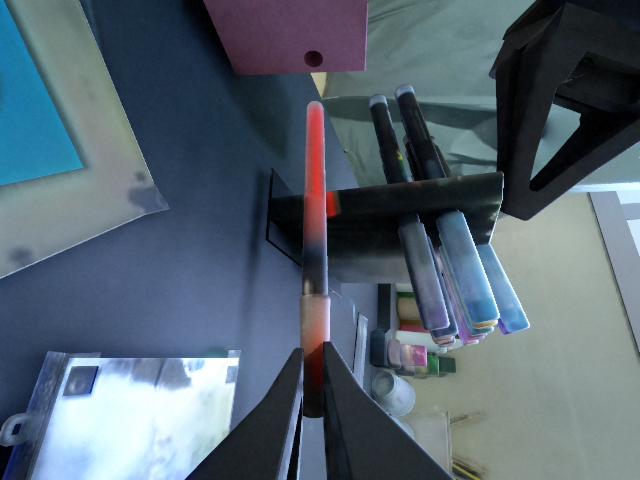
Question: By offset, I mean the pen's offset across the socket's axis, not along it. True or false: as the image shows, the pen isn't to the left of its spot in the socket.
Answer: True

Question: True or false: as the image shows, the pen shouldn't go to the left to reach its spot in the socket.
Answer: False

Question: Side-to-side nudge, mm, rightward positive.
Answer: -3 mm

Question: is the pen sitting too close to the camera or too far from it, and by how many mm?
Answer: too far from the camera, 2 mm

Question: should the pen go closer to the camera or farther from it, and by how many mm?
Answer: closer to the camera, 2 mm

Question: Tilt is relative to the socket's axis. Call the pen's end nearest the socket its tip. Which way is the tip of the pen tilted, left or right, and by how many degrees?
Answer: Left, 4.0 degrees

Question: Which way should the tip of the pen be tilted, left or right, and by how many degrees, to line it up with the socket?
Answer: Right, 4.0 degrees
